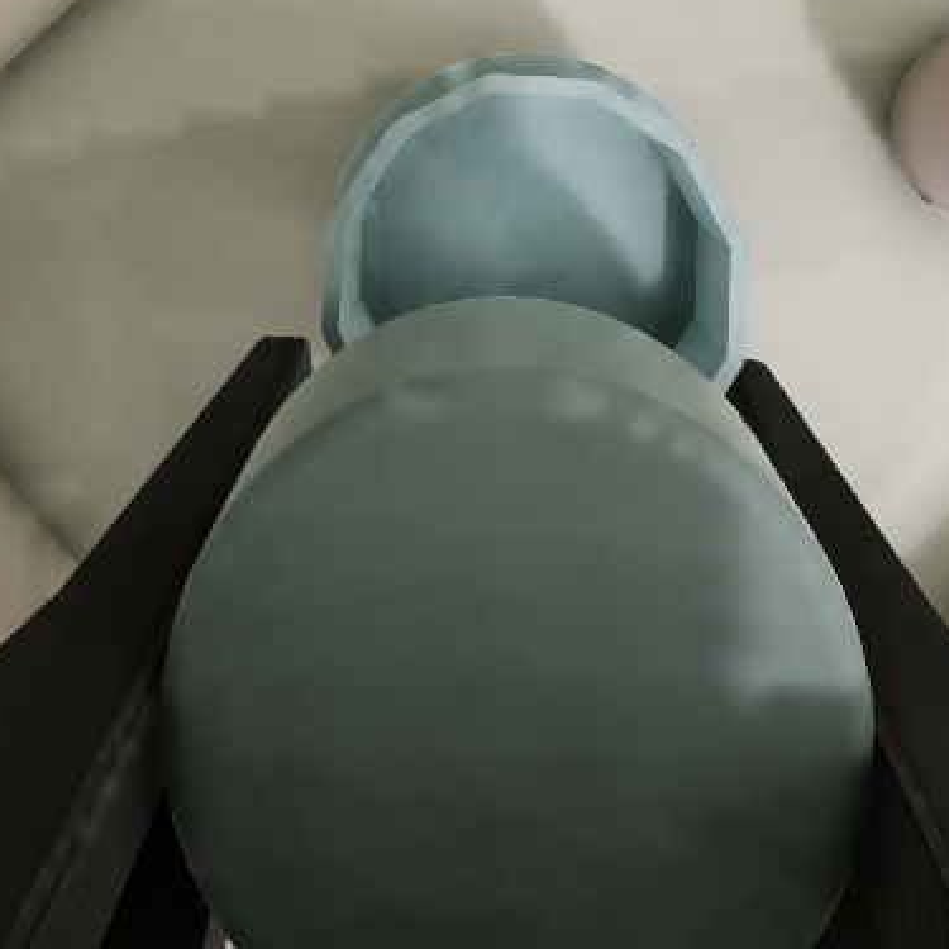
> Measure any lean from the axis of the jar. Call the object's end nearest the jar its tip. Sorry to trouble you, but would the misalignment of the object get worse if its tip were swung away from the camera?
No

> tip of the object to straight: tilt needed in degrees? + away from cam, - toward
+3.9°

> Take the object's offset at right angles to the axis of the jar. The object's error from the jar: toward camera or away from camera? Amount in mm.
Away from camera, 18.6 mm.

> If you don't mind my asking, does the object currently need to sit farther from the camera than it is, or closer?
closer

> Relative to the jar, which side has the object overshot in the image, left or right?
Left

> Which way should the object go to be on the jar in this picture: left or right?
right
